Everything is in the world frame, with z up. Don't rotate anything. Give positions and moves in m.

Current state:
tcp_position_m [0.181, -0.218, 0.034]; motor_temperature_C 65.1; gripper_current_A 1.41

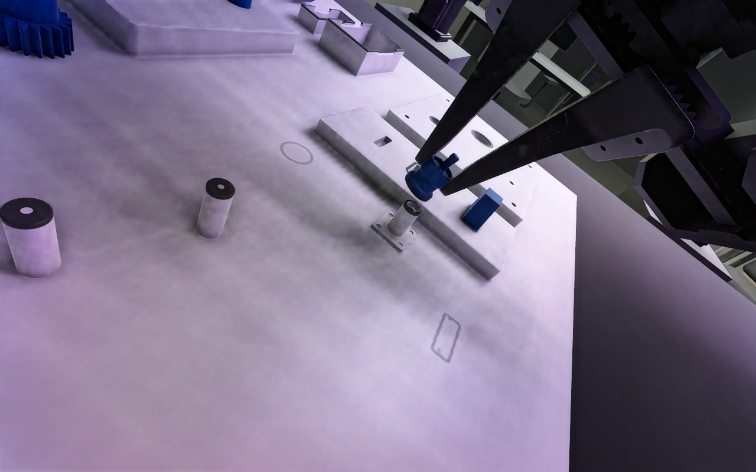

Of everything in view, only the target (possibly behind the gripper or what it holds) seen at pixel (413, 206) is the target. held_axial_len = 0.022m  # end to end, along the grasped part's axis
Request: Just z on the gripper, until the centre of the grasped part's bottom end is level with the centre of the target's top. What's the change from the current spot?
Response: [0.000, 0.000, -0.004]
